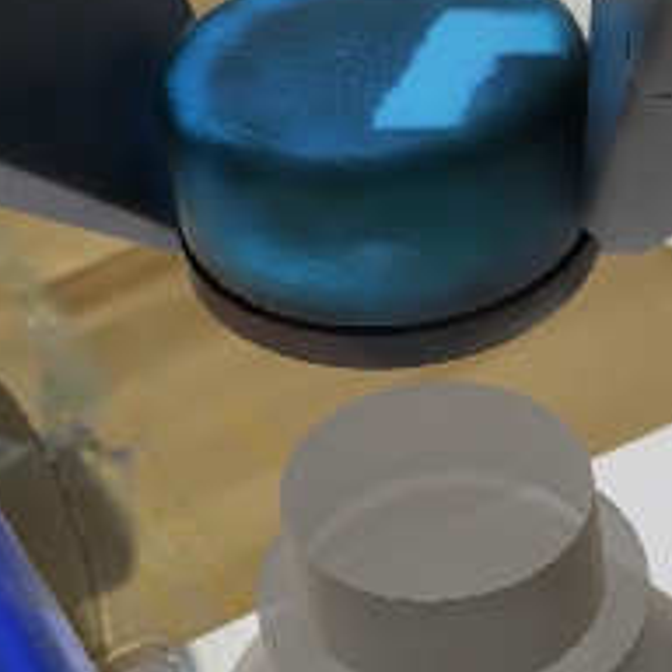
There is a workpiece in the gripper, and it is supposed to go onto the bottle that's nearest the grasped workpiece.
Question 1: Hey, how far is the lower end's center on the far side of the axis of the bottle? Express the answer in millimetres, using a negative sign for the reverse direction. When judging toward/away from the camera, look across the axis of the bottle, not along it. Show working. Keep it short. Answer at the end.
Lower end at (391, 231), bottle at (435, 482)
Gap along the axis ≈ 24.2 mm
Pushed straight on, it lands at (415, 462)
Its miss has a component of 22.1 px away from the camera
Scale that way ≈ 8.38 px/mm
Offset = 22.1 / 8.38 = 2.6 mm
=> 2.6
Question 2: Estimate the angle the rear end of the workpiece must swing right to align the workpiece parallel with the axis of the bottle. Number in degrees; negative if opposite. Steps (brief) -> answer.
Lower end at (391, 231)
10 mm back along its center line: (379, 122)
If it were straight, that would be at (379, 121)
The difference has a component of 0.3 px left
At about 13.72 px/mm, that's 0.3 / 13.72 = 0.0 mm
Its rear end leans asin(0.0 / 10) = 0° that way
=> 0
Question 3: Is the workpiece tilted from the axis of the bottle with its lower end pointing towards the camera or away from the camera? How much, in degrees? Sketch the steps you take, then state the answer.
If it were straight, the workpiece would be seen about 54° from end-on
It's seen about 53° from end-on
Its rear end leans 54 - 53 = 1° towards the camera, so its lower end points away from the camera
=> 1° away
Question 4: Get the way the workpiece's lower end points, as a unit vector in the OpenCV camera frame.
[0.12, 0.80, 0.59]
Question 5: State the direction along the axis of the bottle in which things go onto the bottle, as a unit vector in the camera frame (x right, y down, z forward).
[0.11, 0.80, 0.58]
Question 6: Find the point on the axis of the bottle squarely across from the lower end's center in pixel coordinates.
(412, 249)
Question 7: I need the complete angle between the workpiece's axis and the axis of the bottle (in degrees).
1
